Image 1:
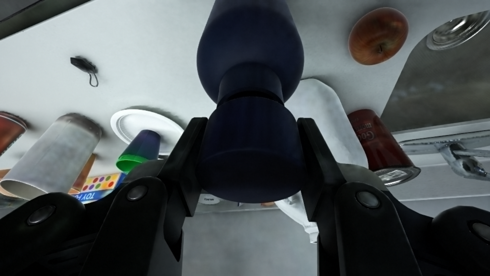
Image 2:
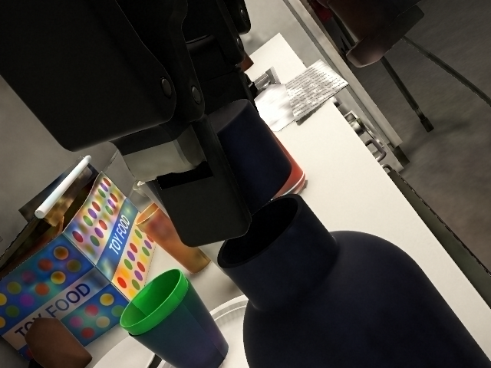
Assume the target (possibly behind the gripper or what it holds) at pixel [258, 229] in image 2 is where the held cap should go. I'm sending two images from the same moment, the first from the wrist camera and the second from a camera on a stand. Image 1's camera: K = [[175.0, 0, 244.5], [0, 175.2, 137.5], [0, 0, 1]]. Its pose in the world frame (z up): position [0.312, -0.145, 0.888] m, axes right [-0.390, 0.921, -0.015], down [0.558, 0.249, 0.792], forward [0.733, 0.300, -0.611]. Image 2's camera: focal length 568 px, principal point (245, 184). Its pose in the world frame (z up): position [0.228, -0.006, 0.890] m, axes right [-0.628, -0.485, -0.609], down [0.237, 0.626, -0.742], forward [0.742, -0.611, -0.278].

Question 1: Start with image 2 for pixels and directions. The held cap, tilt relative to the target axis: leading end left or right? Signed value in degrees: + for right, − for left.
-4
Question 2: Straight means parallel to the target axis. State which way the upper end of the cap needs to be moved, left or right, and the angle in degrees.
Left, 4 degrees
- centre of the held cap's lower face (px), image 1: (251, 132)
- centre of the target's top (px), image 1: (250, 116)
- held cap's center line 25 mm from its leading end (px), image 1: (250, 180)
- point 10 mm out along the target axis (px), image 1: (250, 130)
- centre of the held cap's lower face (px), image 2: (239, 199)
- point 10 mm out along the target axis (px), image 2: (240, 207)
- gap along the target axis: 12.9 mm
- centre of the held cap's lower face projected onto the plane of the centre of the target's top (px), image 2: (262, 227)
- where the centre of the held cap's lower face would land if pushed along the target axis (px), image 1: (251, 113)
